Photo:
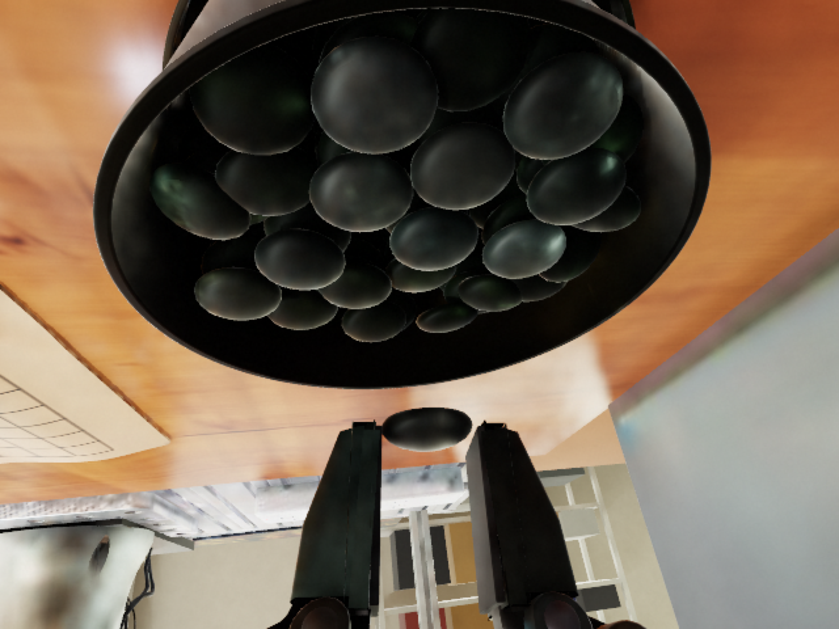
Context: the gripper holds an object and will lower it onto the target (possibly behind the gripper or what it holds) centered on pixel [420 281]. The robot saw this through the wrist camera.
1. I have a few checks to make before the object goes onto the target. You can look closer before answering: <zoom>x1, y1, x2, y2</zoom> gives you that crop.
<zoom>230, 210, 560, 540</zoom>
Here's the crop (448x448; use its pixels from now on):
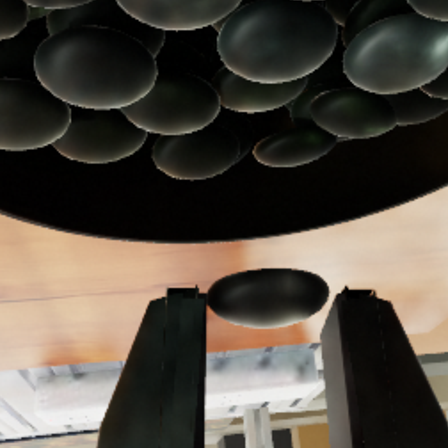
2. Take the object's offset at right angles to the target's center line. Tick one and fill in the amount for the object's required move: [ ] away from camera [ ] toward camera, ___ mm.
Away from camera, 2.2 mm
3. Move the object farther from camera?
Yes
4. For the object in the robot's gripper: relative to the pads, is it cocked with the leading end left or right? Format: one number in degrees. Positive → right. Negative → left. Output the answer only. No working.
-2
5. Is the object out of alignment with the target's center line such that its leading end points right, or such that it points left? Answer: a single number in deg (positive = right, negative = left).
4
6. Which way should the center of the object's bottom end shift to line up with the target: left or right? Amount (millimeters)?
right, 3.0 mm
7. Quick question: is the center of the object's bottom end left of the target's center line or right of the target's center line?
left
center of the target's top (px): (258, 96)
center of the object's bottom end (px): (267, 285)
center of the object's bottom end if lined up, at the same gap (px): (285, 286)
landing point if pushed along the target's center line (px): (243, 92)
